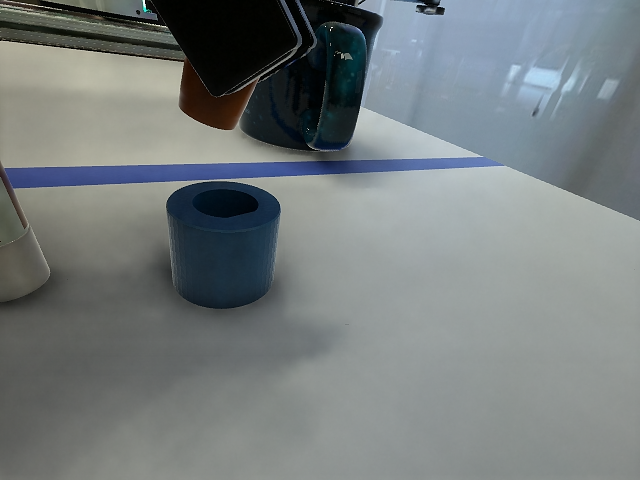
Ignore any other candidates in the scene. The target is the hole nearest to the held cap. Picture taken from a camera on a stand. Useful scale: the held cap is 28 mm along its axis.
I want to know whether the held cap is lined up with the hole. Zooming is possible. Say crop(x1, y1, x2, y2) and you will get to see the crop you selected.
crop(100, 40, 320, 260)
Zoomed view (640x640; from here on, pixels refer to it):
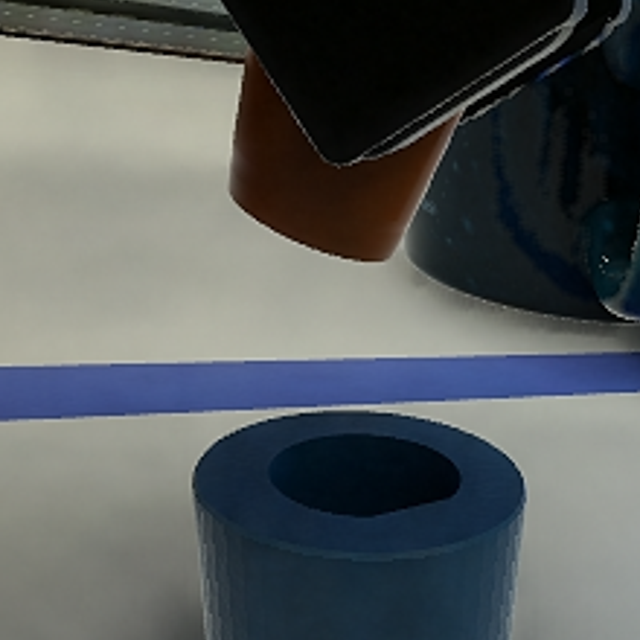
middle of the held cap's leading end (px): [314, 220]
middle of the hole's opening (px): [367, 472]
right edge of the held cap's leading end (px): [396, 252]
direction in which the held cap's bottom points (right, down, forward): [-0.45, 0.75, 0.48]
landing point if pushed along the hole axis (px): [317, 466]
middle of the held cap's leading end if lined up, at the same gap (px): [370, 228]
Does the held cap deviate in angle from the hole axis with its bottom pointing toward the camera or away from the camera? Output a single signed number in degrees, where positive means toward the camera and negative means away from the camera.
-6
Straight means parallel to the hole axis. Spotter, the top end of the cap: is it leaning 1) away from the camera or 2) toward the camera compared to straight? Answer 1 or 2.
2
